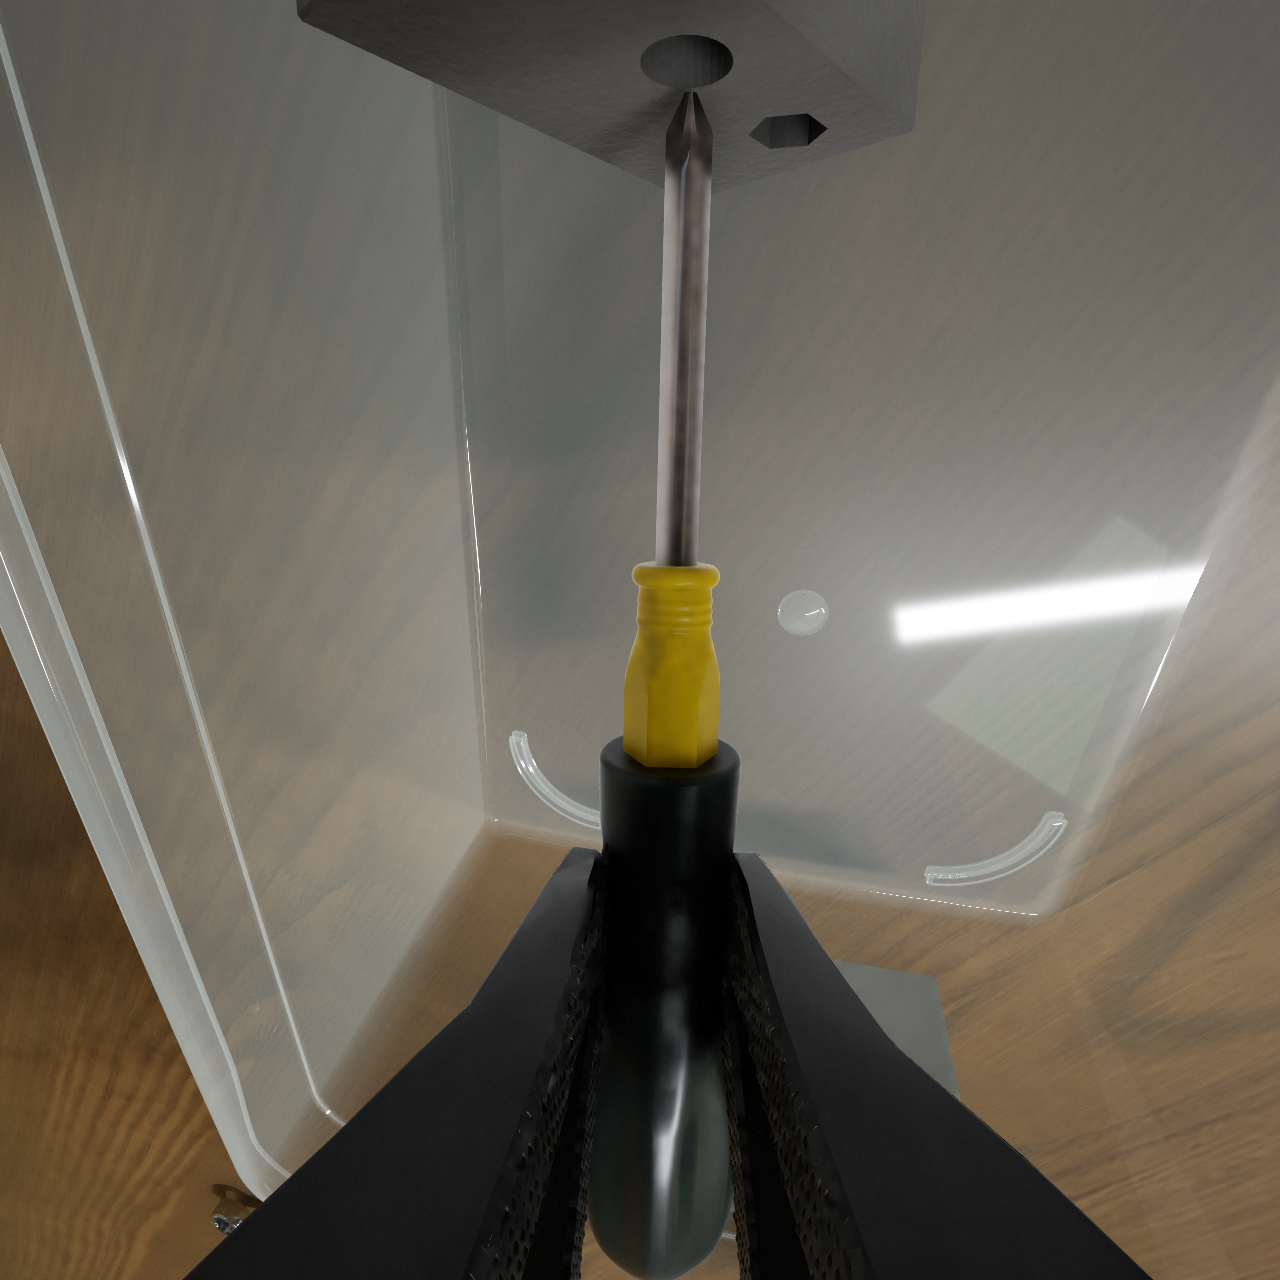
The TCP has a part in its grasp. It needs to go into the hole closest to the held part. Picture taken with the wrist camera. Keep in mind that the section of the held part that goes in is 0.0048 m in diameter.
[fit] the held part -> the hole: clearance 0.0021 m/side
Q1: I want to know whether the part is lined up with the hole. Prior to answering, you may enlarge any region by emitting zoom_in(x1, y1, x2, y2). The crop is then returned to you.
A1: zoom_in(450, 0, 950, 500)
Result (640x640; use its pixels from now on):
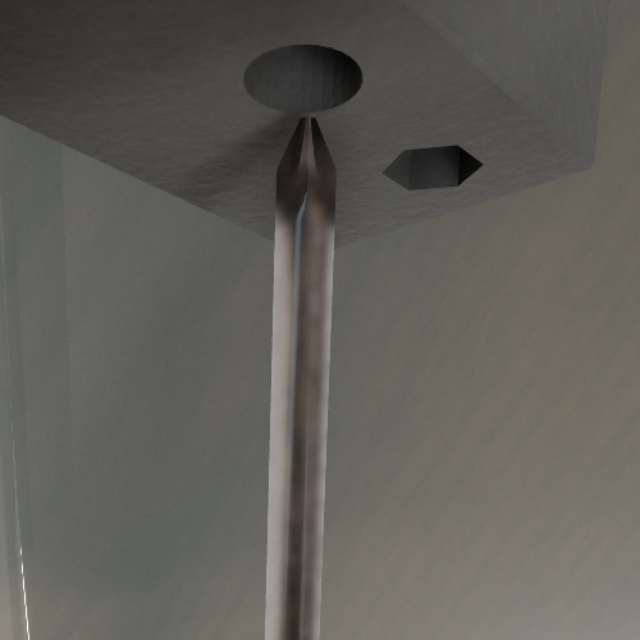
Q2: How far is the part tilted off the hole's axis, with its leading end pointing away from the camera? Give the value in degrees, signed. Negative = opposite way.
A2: +1
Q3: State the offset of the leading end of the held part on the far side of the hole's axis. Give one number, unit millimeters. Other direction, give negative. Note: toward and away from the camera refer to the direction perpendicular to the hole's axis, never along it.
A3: +2.7
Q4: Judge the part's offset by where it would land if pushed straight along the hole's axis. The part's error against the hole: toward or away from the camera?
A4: Away
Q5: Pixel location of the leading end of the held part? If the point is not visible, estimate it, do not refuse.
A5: [308, 118]
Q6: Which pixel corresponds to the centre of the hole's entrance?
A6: [302, 81]
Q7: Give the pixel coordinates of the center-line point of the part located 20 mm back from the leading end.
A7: [300, 388]
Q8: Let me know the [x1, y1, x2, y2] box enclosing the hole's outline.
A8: [243, 44, 362, 113]
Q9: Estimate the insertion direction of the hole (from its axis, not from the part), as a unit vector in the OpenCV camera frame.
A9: [0.02, -0.97, -0.23]
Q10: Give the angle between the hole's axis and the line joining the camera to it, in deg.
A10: 64 degrees
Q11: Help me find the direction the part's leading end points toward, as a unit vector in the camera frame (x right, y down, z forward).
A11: [0.02, -0.98, -0.21]
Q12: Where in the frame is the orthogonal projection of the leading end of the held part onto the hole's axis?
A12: [302, 99]
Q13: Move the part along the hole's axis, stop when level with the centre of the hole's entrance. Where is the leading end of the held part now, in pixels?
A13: [308, 100]
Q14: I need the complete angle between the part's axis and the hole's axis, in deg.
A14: 1 degree
